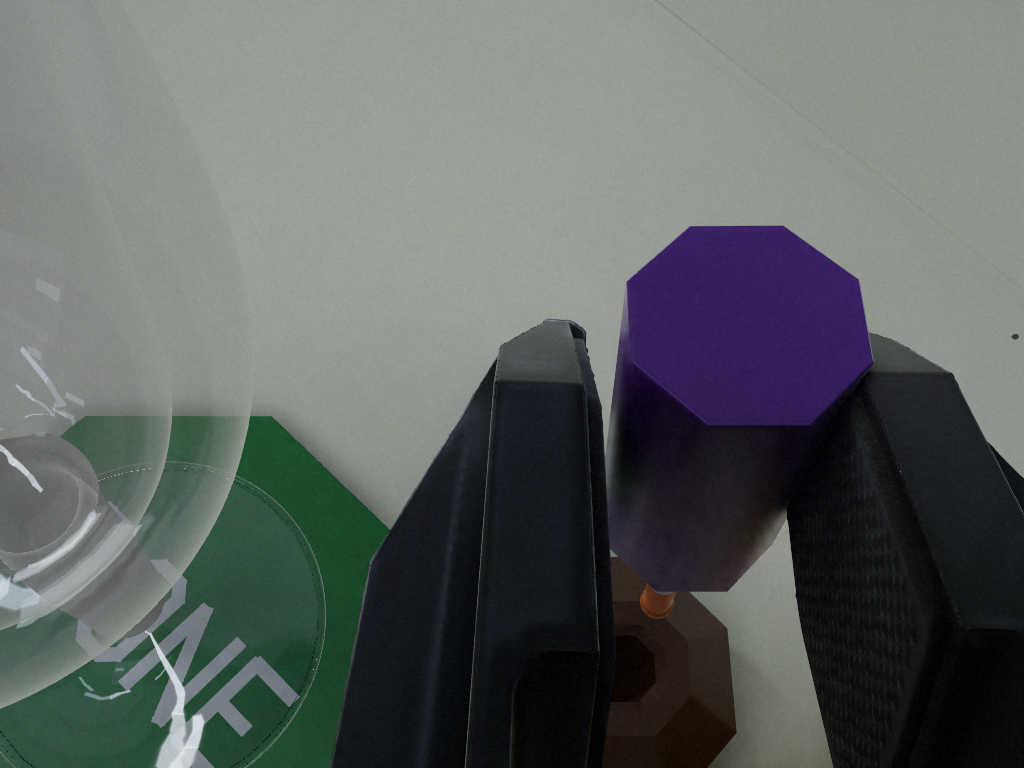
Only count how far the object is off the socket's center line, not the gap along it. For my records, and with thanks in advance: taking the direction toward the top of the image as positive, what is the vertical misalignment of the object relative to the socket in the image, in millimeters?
+2.9 mm

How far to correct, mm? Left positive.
-2.1 mm

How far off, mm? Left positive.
2.1 mm

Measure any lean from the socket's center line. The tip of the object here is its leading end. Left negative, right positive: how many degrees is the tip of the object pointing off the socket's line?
8°

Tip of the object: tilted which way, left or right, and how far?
8° to the right

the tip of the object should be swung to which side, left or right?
left

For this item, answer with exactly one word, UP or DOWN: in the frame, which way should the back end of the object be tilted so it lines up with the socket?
DOWN
